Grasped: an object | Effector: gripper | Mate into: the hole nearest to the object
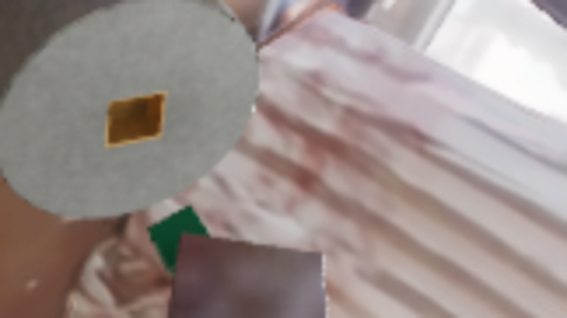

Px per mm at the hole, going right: 5.2
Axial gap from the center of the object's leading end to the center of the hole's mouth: 32.3 mm

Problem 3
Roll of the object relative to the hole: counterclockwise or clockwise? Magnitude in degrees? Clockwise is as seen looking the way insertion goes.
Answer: Unclear from this view: somewhere between 6.0° clockwise and 23.0° counterclockwise. I'd look again from closer, or from another side.

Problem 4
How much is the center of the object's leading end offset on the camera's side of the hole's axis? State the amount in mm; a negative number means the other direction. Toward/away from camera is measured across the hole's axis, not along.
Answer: 6.5
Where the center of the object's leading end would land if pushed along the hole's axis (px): [108, 106]
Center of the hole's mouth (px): [135, 119]
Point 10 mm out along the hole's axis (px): [154, 153]
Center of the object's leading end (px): [173, 230]

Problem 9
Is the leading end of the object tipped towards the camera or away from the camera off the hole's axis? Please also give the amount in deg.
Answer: Can't tell exactly from this view: somewhere between 6.0° towards and 22.0° away. I'd look again from closer, or from another side.
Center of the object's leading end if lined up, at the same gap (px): [202, 240]
